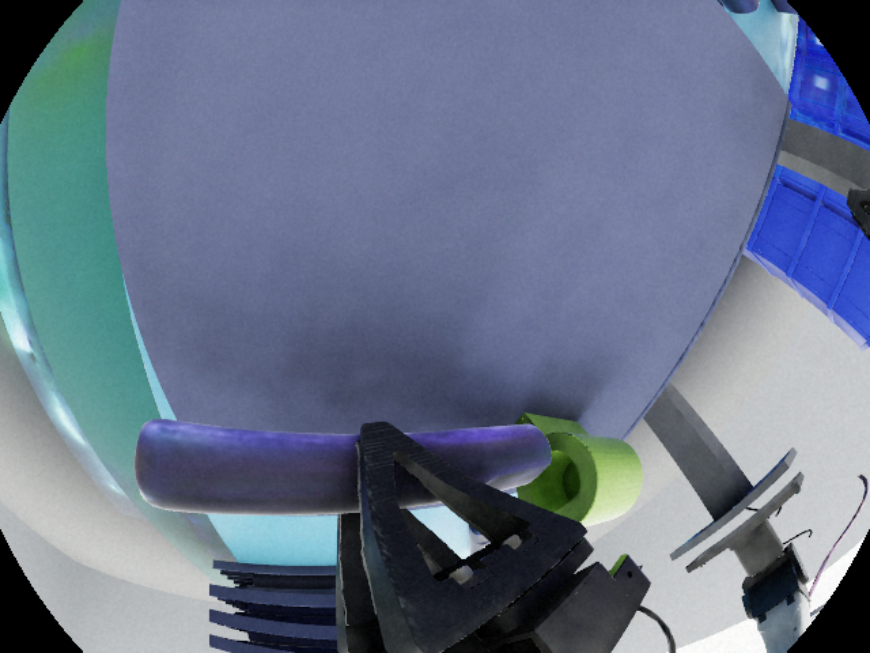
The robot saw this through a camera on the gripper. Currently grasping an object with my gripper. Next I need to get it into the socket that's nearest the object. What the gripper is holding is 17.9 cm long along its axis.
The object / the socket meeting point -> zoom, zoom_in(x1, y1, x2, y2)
zoom_in(270, 240, 670, 640)
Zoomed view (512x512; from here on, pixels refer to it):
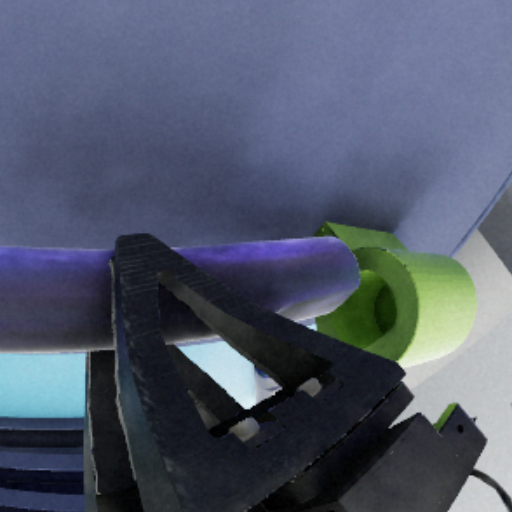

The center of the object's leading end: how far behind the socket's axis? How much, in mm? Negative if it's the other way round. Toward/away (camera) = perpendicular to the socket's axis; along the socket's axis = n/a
+14.7

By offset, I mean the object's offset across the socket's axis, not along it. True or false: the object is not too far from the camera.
False

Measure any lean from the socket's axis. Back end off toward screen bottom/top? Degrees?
Toward screen bottom, 10°

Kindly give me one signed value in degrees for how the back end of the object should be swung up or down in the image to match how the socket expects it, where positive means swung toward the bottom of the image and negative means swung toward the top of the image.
-10°

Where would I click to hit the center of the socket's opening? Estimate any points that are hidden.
(362, 311)

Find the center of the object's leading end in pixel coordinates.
(331, 274)

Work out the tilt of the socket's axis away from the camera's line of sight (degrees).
38

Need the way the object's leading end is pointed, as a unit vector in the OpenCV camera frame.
[0.85, 0.13, 0.51]

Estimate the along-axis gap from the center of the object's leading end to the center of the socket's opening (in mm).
4.4

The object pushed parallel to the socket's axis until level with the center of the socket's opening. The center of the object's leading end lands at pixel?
(337, 275)

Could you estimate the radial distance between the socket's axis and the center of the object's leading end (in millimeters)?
21.6
